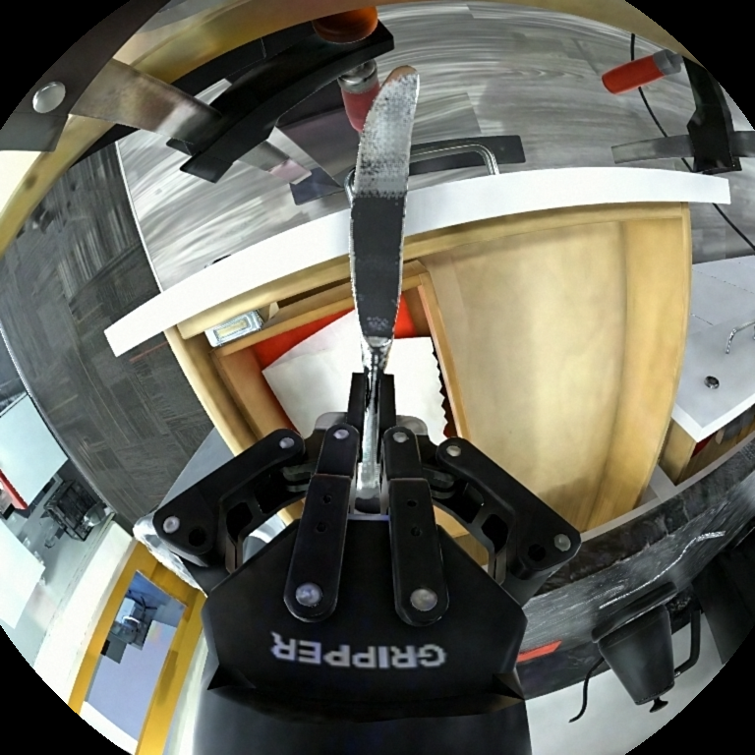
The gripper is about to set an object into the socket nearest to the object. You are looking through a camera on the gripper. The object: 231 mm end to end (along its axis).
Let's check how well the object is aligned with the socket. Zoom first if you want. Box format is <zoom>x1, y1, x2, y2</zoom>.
<zoom>250, 390, 410, 550</zoom>
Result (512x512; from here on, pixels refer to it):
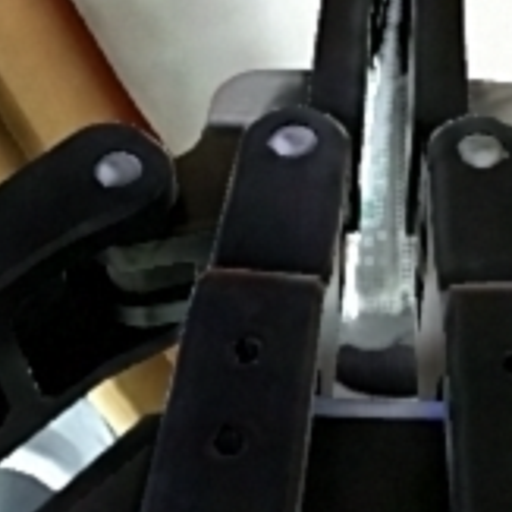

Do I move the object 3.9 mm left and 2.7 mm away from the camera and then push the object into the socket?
No. That move goes the wrong way. Swing the object's rear end 5° away from the camera, pivoting on its leading end. Move the object 3.9 mm right and 2.7 mm away from the camera. Then guide it straight in.

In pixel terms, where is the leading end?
(368, 342)

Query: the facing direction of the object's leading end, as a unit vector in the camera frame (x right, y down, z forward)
[-0.07, 0.84, 0.55]

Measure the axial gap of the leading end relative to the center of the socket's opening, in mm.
12.2 mm

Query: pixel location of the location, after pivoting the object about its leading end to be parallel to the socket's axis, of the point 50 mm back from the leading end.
(381, 161)

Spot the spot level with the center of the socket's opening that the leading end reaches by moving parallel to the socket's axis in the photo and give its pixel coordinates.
(366, 377)

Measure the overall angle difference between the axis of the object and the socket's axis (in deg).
5°
